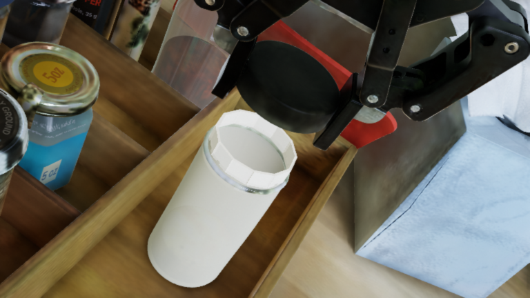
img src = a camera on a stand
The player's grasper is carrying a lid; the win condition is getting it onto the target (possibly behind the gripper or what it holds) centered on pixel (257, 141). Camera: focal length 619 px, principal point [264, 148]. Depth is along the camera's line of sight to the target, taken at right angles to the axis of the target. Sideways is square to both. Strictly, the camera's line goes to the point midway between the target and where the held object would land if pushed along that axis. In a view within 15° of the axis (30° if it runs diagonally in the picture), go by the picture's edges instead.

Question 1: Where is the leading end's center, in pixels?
[282, 95]
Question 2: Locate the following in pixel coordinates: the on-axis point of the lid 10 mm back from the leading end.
[291, 80]
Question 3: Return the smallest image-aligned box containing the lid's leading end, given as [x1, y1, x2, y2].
[234, 59, 328, 134]
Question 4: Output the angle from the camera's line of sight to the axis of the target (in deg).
52
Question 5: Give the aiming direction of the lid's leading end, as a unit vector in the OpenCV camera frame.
[-0.43, 0.65, 0.62]
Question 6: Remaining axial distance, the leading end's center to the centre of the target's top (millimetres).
27.0 mm
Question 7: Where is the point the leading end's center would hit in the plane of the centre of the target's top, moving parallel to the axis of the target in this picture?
[259, 133]
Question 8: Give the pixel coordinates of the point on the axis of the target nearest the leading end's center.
[280, 102]
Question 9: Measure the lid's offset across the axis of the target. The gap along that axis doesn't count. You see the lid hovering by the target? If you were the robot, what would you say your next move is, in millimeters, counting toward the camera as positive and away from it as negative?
+6.3 mm
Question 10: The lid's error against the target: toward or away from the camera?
Away
